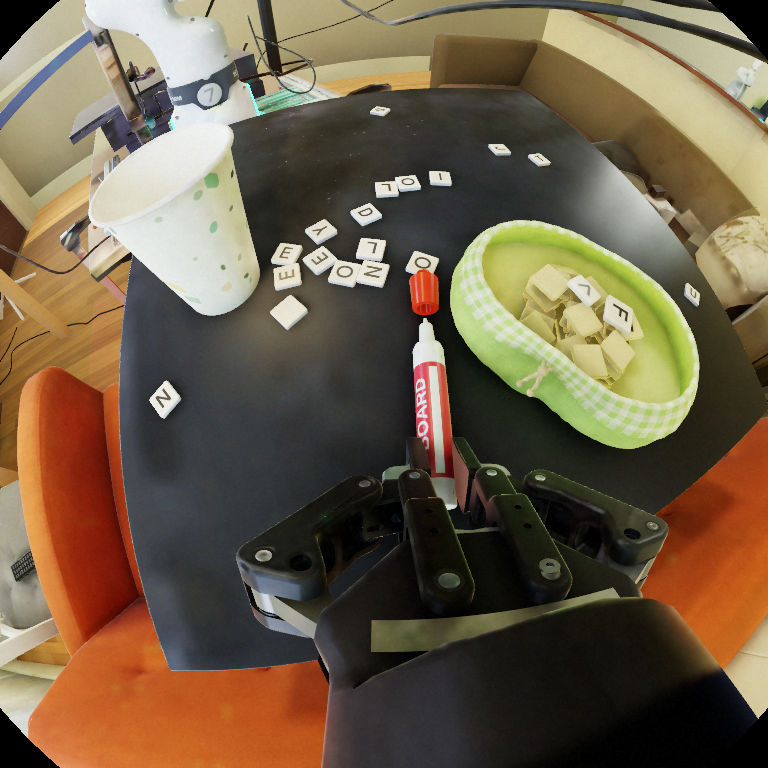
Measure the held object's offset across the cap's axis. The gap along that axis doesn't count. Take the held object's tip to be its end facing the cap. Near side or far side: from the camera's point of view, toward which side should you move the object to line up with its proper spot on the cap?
Near side
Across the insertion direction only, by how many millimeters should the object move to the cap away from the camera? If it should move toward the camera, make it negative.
-4.5 mm
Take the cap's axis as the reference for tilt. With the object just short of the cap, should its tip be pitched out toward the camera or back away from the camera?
Out toward the camera
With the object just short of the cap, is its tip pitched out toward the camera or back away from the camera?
Back away from the camera
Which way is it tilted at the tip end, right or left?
left
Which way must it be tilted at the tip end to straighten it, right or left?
right
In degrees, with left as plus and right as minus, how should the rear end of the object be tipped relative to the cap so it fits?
+2°
